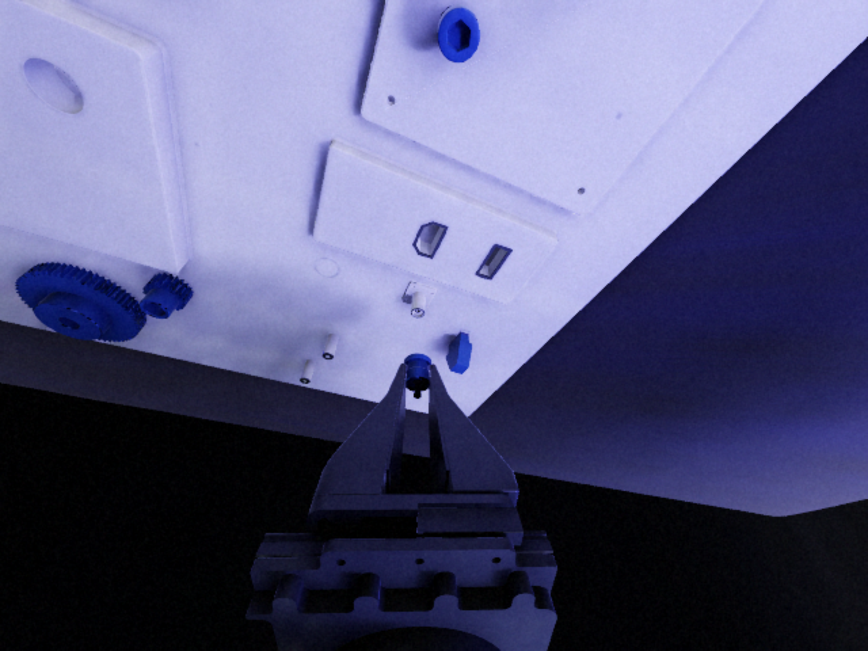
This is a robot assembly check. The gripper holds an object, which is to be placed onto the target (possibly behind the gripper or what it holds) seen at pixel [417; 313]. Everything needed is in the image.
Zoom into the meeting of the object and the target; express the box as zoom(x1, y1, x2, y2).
zoom(360, 260, 510, 410)
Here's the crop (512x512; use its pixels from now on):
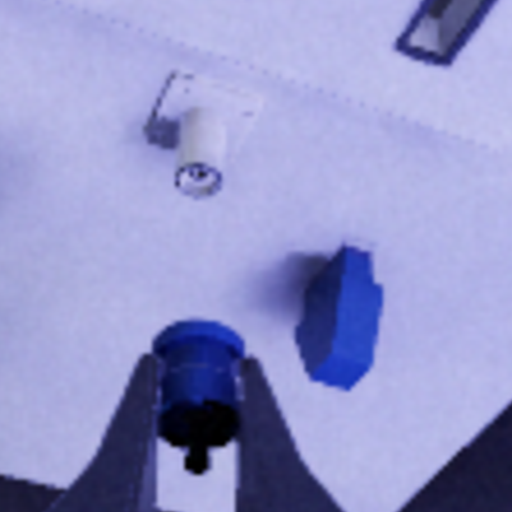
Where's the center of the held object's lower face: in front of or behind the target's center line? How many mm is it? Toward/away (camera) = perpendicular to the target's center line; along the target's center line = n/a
1.5 mm behind
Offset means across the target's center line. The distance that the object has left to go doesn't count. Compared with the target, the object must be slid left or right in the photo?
Left
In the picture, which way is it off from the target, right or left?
right
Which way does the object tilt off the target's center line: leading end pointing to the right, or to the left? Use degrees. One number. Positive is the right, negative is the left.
-1
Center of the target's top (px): (198, 182)
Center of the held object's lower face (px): (198, 346)
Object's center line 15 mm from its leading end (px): (196, 428)
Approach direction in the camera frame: [0.02, -0.74, 0.67]
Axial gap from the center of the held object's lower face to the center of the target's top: 33.9 mm
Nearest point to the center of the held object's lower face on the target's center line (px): (188, 340)
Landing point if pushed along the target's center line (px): (207, 189)
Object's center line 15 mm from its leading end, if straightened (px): (193, 429)
